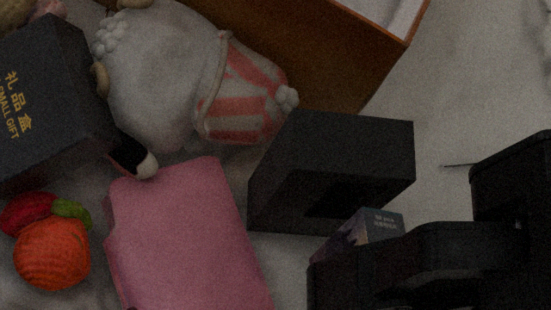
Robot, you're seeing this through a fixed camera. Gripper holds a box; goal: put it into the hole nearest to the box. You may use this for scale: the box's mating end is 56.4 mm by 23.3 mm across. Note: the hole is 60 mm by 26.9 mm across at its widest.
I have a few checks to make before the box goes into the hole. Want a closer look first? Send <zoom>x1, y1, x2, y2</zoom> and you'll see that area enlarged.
<zoom>290, 130, 470, 310</zoom>
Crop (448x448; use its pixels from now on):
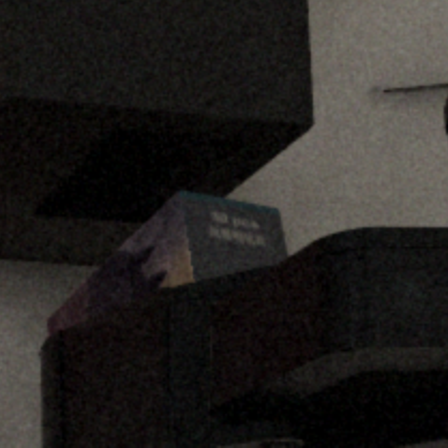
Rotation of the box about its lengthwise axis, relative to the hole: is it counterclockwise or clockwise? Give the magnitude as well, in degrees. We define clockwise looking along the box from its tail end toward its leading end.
13° clockwise
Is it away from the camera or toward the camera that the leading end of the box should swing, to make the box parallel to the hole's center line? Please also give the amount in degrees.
13° toward
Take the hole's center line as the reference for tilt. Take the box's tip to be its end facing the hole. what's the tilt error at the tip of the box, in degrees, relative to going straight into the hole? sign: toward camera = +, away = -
-13°
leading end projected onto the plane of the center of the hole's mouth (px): [156, 180]
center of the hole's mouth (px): [132, 180]
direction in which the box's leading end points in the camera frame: [-0.07, -0.82, 0.57]
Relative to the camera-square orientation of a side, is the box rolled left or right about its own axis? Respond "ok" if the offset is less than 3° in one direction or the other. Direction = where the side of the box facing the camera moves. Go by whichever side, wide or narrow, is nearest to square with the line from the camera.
right
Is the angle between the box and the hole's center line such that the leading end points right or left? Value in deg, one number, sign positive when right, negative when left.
-6
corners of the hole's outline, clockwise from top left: [113, 129], [245, 141], [148, 224], [32, 214]
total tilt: 15°
